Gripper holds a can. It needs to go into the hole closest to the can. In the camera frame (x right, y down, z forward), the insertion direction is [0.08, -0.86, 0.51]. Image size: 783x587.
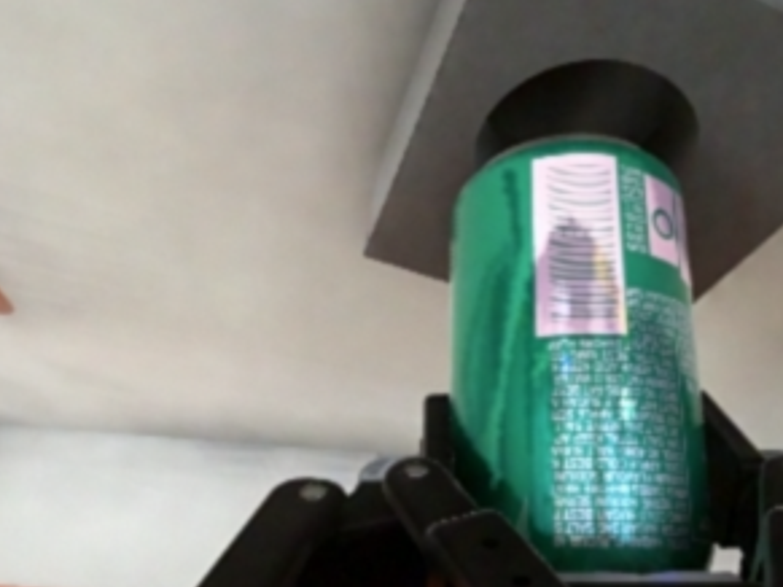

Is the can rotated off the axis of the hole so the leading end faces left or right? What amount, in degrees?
Left, 1 deg
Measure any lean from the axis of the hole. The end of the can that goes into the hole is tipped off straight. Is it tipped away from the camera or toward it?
toward
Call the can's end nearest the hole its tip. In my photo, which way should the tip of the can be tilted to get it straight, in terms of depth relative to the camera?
Away from the camera
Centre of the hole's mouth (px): (582, 165)
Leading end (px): (562, 192)
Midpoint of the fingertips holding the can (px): (558, 418)
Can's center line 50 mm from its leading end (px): (569, 376)
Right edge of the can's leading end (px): (660, 181)
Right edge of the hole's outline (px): (700, 153)
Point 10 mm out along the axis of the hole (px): (584, 192)
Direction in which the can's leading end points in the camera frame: [0.01, -0.97, 0.26]
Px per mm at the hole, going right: 3.9
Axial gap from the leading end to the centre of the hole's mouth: 0.0082 m
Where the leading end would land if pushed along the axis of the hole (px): (561, 170)
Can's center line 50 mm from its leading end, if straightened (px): (565, 349)
